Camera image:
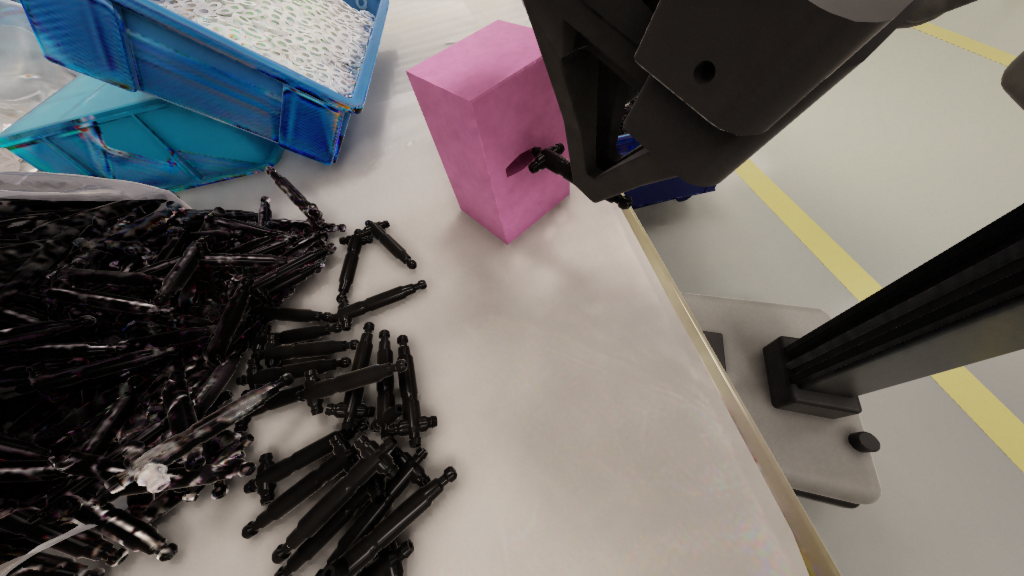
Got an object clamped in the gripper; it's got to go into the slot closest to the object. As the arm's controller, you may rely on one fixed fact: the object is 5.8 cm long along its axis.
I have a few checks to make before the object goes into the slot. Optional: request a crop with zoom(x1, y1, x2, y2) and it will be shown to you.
zoom(480, 60, 680, 260)
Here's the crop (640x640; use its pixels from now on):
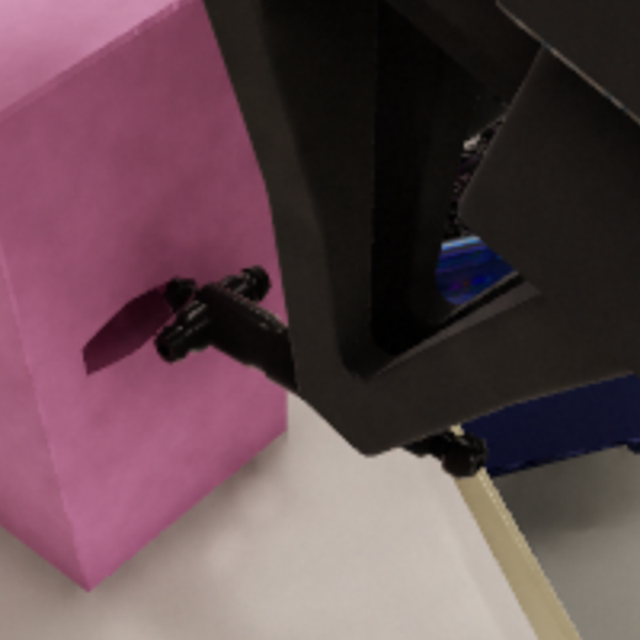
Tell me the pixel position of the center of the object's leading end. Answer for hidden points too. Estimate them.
[173, 291]
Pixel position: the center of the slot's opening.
[133, 326]
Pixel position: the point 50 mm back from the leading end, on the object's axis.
[429, 436]
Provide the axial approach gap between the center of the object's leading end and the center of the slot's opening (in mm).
3.0 mm
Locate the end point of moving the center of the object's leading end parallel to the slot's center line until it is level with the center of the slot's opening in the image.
[160, 284]
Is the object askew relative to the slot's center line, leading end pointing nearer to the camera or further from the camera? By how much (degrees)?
nearer, 1 degree
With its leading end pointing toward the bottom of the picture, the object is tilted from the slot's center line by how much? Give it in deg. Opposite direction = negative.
-2
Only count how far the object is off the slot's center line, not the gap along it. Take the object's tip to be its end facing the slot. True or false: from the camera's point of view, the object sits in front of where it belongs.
False
